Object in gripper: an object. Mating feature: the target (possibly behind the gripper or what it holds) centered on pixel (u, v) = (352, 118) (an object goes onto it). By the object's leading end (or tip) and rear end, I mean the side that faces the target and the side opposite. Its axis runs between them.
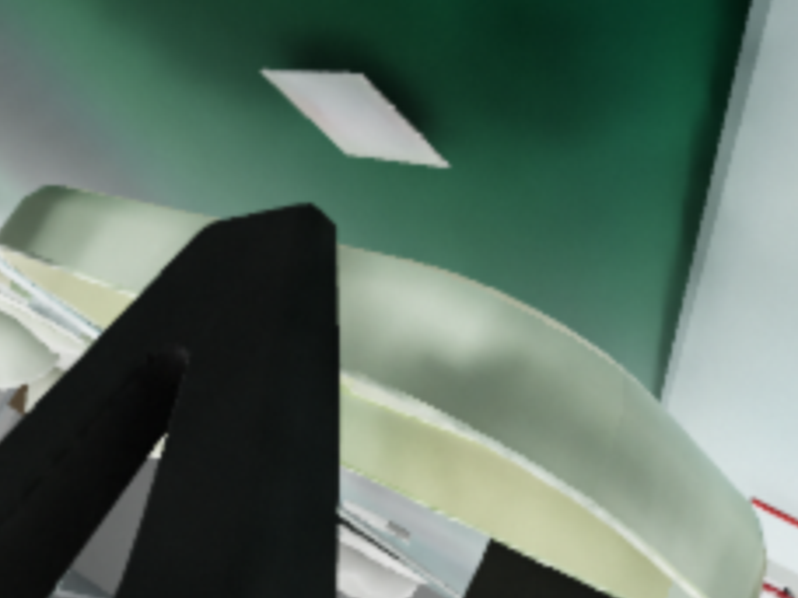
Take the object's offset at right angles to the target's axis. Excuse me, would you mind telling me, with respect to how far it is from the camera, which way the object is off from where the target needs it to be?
Too near the camera
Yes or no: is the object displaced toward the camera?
Yes
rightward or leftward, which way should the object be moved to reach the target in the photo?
leftward
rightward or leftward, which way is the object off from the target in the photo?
rightward
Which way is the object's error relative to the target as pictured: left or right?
Right
